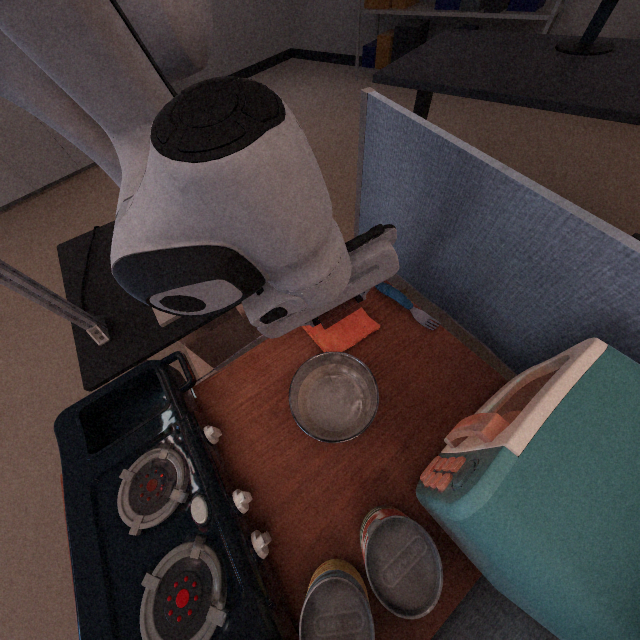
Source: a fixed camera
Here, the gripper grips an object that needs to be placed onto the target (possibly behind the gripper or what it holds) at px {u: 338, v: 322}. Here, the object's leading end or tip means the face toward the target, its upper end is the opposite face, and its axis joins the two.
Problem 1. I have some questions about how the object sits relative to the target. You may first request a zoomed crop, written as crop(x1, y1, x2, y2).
crop(260, 240, 410, 390)
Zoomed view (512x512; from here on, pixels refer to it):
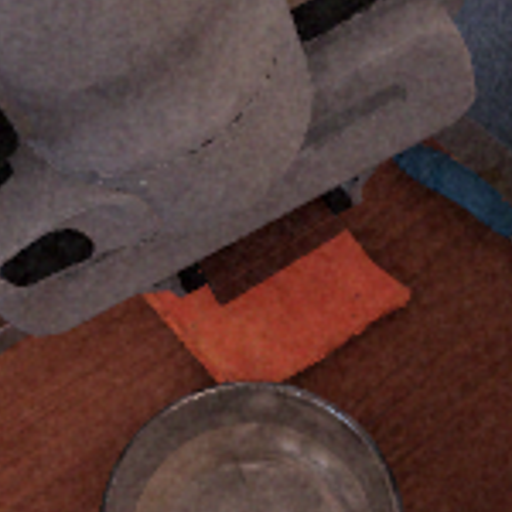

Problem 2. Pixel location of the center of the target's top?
[267, 280]

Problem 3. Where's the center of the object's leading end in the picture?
[266, 242]

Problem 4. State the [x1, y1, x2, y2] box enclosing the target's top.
[126, 165, 415, 415]

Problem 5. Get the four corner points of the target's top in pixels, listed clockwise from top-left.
[126, 266], [280, 165], [415, 293], [251, 415]

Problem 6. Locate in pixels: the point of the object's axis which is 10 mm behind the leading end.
[260, 232]

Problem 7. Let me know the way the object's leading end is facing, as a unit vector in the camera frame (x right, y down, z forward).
[0.34, 0.41, 0.85]

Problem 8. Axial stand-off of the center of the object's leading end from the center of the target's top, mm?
Unclear from this far: roughly 7 to 51 mm. A closer look would settle it.

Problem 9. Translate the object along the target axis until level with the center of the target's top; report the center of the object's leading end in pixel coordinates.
[267, 284]

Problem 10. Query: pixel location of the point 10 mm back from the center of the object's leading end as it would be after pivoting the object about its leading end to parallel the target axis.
[266, 230]

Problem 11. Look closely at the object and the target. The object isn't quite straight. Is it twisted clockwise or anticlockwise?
clockwise

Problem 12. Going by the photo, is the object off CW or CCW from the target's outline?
It's off 11.7° CW.

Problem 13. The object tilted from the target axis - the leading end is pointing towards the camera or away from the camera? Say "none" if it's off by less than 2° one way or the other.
away

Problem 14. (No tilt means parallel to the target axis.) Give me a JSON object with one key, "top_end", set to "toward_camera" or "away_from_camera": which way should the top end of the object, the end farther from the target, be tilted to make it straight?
{"top_end": "away_from_camera"}

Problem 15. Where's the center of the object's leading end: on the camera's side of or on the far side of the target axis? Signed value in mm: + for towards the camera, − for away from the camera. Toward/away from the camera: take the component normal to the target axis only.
2.3

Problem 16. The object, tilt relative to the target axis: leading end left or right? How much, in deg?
right, 15.3°

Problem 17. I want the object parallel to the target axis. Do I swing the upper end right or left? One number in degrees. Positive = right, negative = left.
15.3
